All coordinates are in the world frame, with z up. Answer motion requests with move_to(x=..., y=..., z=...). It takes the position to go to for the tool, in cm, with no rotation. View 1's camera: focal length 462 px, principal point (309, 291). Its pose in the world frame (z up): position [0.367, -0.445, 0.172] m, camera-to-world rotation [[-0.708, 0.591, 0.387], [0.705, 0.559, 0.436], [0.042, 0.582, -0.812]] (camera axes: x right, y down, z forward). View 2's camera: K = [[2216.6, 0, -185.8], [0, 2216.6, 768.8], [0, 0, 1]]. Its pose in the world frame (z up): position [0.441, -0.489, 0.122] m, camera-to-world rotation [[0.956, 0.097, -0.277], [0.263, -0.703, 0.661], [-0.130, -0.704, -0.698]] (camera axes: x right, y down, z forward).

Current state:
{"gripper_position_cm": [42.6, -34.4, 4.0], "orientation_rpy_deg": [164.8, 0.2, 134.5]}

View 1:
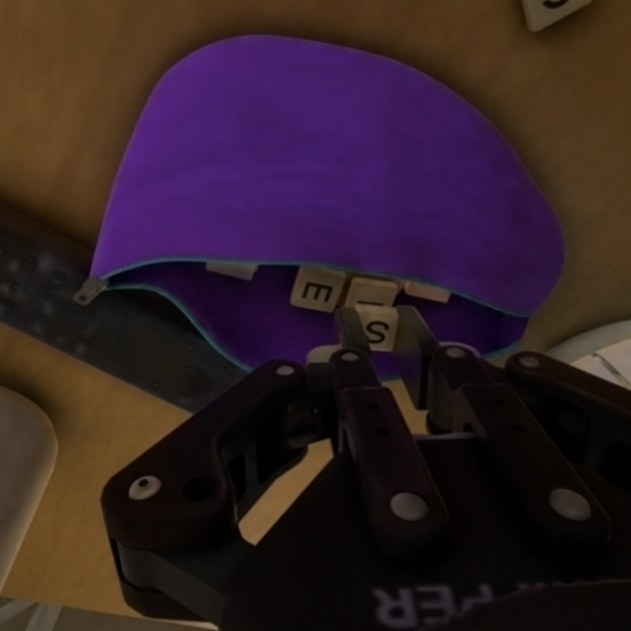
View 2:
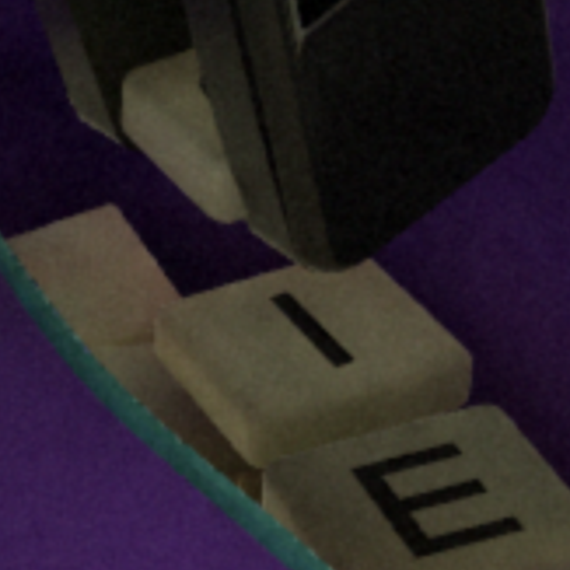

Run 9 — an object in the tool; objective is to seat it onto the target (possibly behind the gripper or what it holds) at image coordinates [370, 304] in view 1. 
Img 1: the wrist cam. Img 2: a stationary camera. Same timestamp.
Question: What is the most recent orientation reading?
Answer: [164.8, 0.2, 134.5]
